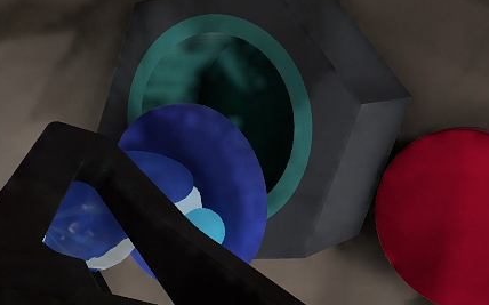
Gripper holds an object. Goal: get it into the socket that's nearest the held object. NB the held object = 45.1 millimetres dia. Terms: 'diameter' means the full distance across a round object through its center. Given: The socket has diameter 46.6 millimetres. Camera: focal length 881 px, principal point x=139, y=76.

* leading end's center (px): x=191, y=194
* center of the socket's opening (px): x=212, y=122
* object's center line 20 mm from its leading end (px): x=136, y=207
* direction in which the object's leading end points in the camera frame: [0.67, -0.05, 0.74]
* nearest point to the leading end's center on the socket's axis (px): x=182, y=127
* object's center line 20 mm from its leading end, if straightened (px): x=142, y=206
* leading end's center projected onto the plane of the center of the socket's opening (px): x=221, y=187

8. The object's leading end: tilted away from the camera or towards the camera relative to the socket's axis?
towards
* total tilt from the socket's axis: 5°
